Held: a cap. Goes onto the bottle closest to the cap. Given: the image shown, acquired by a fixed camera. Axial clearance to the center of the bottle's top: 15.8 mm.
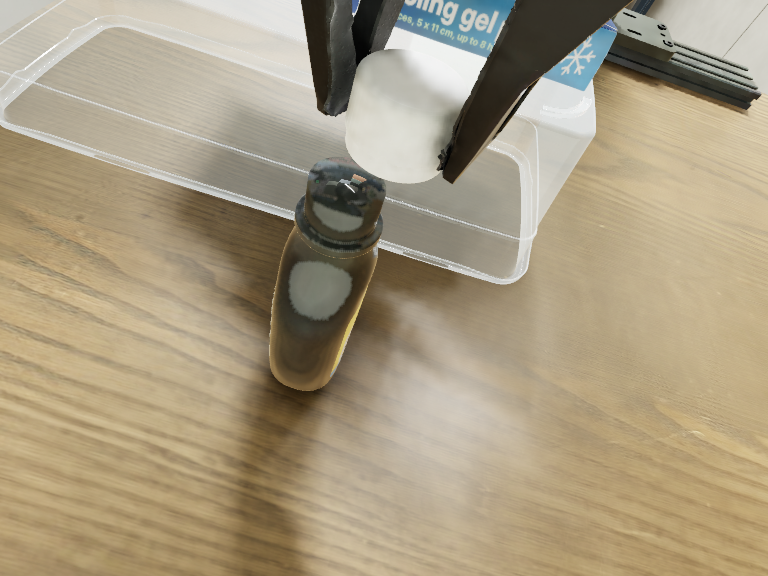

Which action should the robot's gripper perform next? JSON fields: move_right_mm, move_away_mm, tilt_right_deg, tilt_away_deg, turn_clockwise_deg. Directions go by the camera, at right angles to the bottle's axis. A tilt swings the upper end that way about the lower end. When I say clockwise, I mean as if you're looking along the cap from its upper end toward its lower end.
{"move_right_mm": -10.8, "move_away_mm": -1.9, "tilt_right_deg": 1, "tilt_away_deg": -1, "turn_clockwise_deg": 0}
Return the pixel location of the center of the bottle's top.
(347, 183)
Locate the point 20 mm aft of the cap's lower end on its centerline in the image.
(414, 83)
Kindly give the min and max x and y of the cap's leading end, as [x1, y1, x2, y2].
[345, 116, 445, 184]
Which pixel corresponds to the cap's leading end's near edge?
(388, 181)
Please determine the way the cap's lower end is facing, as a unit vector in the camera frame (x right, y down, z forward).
[-0.21, 0.57, 0.79]
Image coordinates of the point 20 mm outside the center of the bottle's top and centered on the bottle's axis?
(360, 128)
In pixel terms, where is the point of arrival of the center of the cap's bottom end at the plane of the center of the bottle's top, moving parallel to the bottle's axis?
(383, 189)
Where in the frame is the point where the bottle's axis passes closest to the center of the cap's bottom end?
(357, 141)
